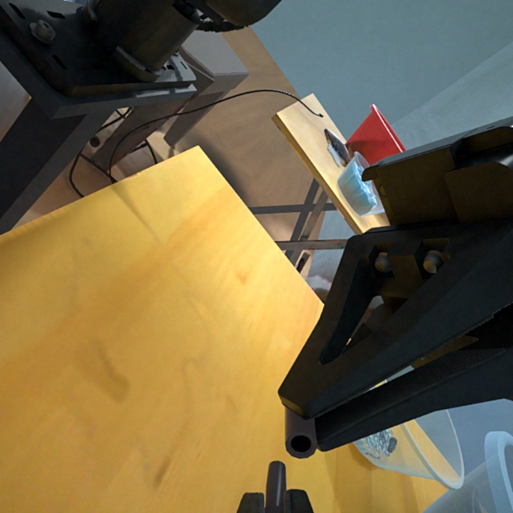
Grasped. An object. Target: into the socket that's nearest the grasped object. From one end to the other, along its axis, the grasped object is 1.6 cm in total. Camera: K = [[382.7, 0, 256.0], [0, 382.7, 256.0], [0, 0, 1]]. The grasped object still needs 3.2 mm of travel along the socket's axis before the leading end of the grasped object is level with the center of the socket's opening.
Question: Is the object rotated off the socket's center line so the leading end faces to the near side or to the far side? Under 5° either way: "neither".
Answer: Near side
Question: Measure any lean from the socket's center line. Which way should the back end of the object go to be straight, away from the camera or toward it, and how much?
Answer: Toward the camera, 9 degrees.
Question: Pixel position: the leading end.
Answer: (277, 466)
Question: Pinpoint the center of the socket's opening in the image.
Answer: (301, 445)
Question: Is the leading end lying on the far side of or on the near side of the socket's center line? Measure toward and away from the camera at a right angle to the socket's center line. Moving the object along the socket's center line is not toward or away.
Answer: Far side
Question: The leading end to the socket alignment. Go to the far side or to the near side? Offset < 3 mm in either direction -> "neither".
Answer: Near side
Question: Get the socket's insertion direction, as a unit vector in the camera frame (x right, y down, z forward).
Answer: [0.09, -0.24, 0.97]
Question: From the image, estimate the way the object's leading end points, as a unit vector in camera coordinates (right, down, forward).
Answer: [0.09, -0.38, 0.92]
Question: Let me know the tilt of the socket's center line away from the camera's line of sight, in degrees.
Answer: 40°
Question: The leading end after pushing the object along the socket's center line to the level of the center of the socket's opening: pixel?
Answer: (277, 457)
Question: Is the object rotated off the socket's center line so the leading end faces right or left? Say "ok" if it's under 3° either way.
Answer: ok
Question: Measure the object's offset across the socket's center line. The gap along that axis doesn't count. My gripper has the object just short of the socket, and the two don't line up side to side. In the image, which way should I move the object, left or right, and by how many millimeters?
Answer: Right, 6 mm
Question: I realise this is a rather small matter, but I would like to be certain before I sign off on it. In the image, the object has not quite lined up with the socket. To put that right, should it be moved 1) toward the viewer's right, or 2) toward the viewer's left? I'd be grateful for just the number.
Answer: 1
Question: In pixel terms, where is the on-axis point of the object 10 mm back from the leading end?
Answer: (275, 504)
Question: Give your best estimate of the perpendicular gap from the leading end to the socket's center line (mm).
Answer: 8 mm
